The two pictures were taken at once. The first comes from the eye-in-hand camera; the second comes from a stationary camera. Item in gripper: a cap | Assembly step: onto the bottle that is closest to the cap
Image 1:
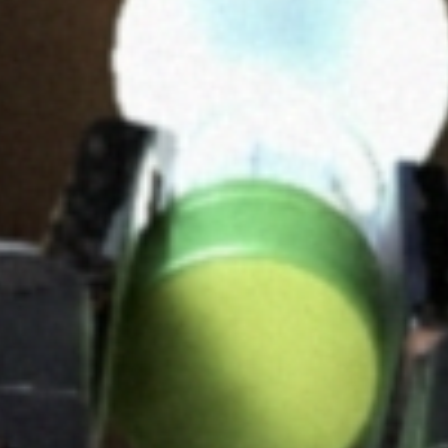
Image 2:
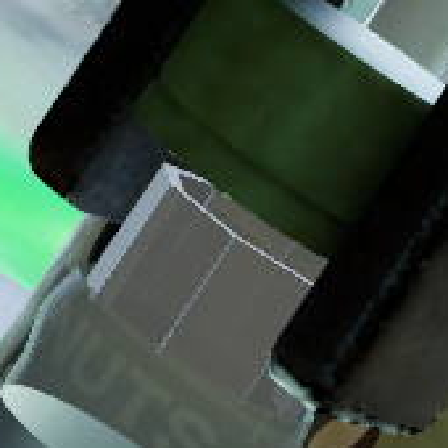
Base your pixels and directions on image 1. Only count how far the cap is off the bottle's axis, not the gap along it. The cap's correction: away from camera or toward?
Toward the camera.

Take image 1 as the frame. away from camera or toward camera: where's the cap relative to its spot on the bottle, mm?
away from camera, 1.7 mm

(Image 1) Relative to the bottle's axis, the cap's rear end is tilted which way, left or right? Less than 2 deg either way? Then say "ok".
ok

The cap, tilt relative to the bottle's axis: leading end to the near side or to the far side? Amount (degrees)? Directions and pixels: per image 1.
1 deg to the far side

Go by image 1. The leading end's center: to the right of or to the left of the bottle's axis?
left

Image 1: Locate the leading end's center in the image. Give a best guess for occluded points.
(251, 300)

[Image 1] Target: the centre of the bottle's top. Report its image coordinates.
(269, 275)

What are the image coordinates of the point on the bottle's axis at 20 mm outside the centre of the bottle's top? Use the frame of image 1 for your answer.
(261, 371)

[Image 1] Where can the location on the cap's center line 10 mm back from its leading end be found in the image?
(247, 347)

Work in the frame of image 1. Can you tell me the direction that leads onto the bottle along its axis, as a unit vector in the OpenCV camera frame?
[-0.04, -0.36, 0.93]

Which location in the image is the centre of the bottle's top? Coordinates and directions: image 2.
(267, 236)

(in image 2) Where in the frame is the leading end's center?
(264, 196)

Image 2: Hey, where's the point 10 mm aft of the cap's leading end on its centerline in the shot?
(329, 102)

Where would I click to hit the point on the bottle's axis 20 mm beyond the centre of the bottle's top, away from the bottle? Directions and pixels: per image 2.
(394, 47)

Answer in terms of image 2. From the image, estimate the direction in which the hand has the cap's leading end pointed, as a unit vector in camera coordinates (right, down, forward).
[-0.57, 0.82, 0.07]

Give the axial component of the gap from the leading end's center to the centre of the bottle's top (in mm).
2.8

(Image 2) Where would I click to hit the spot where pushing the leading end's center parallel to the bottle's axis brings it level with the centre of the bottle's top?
(246, 223)

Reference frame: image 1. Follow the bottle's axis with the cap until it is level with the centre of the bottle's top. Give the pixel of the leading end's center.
(252, 288)
